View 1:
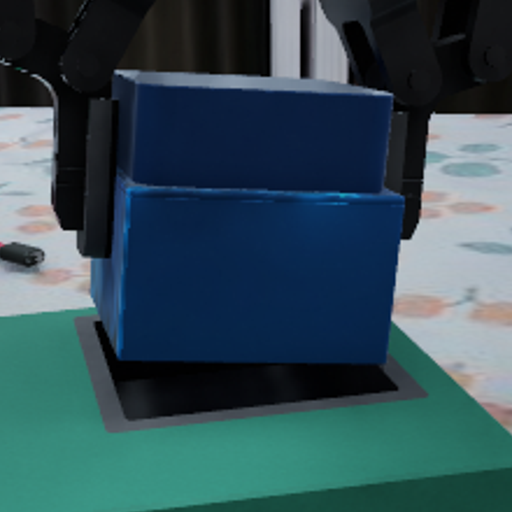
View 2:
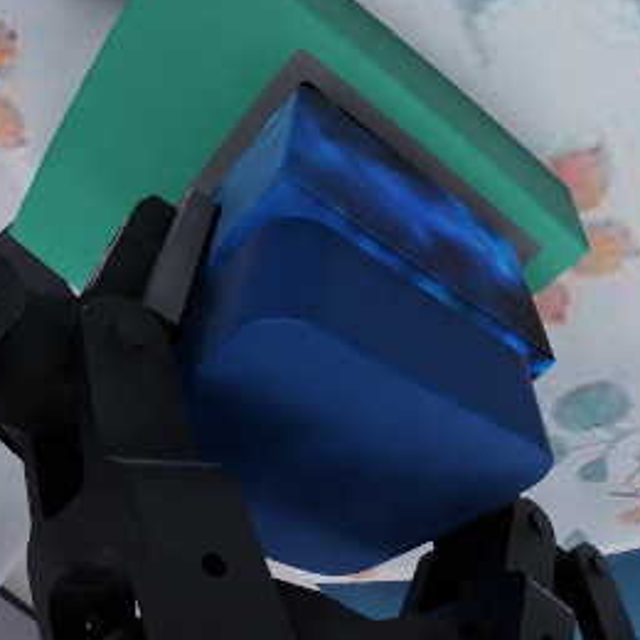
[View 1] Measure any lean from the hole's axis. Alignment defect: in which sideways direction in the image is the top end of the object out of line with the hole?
Right
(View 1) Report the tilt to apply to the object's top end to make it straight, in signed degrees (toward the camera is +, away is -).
+6°
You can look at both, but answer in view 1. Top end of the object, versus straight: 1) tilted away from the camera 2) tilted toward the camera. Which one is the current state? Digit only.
1
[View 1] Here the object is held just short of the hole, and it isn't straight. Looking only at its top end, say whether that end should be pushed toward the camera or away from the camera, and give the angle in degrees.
Toward the camera, 6°
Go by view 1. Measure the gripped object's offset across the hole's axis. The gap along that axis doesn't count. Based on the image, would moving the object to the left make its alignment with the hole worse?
Yes
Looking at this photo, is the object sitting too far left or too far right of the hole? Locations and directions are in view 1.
It's sitting too far left.
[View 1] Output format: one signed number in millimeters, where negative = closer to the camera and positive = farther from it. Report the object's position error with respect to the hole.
2
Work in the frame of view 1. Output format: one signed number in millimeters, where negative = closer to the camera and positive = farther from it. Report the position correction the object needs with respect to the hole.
-2
